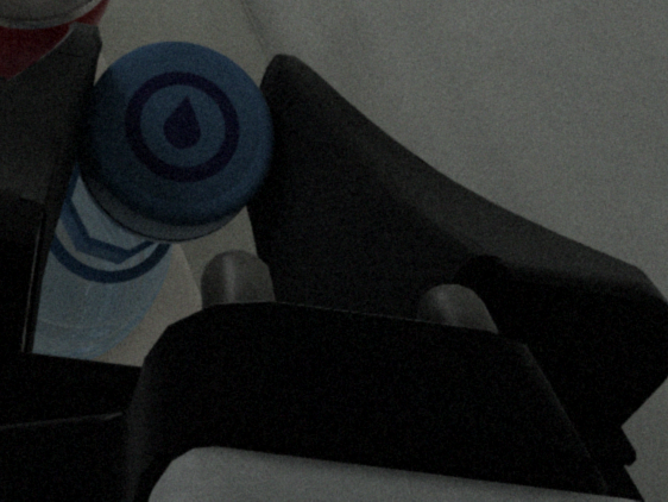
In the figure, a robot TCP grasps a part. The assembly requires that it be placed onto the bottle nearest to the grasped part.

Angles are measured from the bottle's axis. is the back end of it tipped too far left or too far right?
left
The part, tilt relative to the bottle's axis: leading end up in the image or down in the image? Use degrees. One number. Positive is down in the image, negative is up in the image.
0
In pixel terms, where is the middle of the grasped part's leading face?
(168, 151)
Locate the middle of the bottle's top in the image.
(123, 195)
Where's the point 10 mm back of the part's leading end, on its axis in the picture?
(178, 131)
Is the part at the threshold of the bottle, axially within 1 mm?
No
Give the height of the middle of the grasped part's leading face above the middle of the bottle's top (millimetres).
32 mm
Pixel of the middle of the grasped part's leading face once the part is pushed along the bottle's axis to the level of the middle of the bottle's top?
(122, 194)
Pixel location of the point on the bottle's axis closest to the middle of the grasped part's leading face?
(169, 153)
